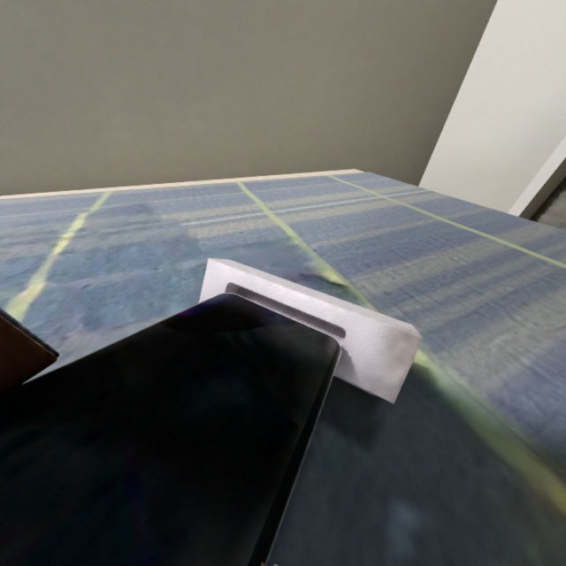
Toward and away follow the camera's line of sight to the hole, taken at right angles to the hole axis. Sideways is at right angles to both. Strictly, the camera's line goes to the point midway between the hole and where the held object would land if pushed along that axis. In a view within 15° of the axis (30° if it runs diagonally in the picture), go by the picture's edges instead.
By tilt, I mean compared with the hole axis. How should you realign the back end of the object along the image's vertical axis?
Tilt it up

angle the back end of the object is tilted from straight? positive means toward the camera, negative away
-10.9°

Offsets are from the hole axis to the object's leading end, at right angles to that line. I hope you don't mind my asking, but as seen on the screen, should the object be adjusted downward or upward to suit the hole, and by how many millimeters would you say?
Upward, 3 mm
